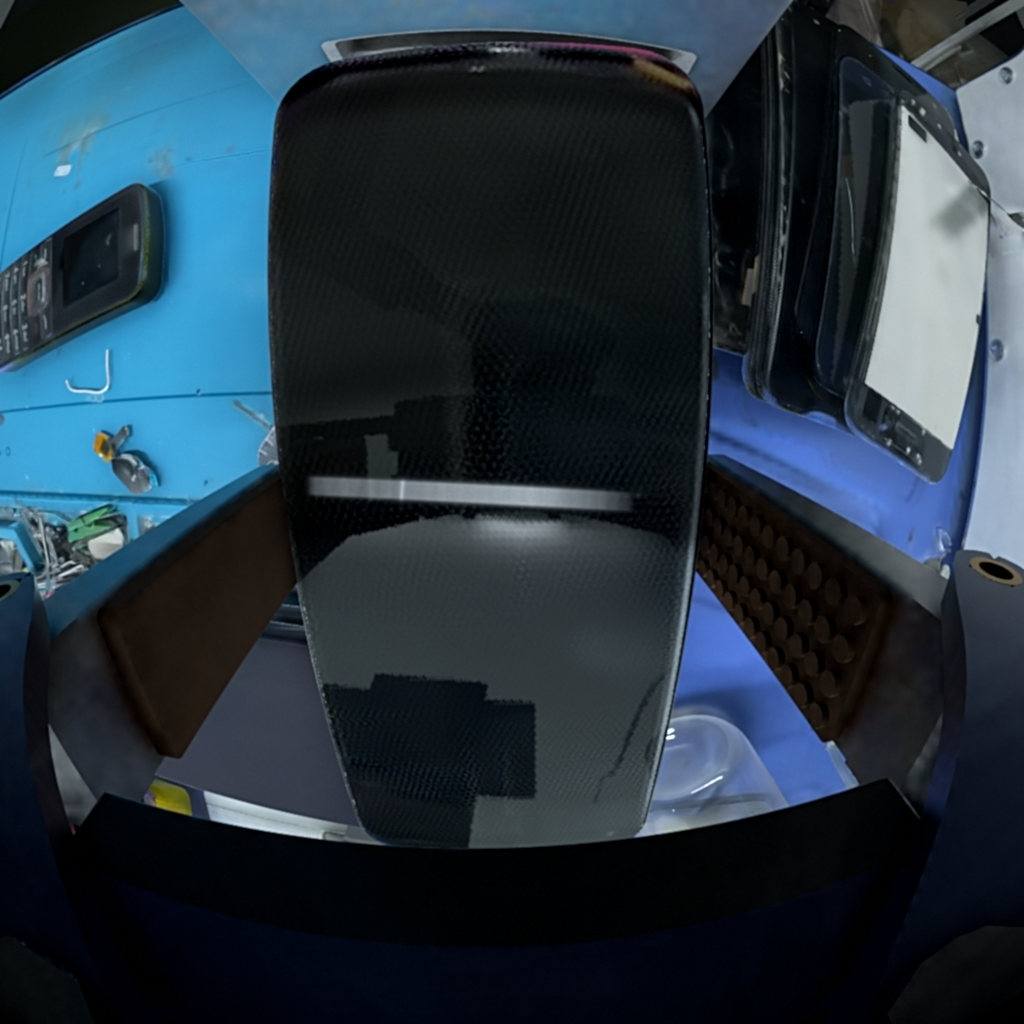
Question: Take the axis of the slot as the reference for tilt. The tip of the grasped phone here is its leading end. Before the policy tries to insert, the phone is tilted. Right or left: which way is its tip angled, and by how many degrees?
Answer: Left, 4 degrees
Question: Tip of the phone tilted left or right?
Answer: Left
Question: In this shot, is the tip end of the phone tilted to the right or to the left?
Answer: It's tilted to the left.
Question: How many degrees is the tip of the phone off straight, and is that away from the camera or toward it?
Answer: 3°, toward the camera
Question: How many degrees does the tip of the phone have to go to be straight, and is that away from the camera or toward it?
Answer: 3°, away from the camera
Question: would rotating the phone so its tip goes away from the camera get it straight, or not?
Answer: yes
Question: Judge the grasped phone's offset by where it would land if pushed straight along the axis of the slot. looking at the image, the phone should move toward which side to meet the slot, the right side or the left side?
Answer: the right side
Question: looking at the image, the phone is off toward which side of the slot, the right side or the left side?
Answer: the left side
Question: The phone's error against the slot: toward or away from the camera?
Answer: Toward
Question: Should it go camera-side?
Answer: No.
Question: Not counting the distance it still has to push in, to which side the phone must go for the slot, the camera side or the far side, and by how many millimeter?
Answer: To the far side, 18 mm.
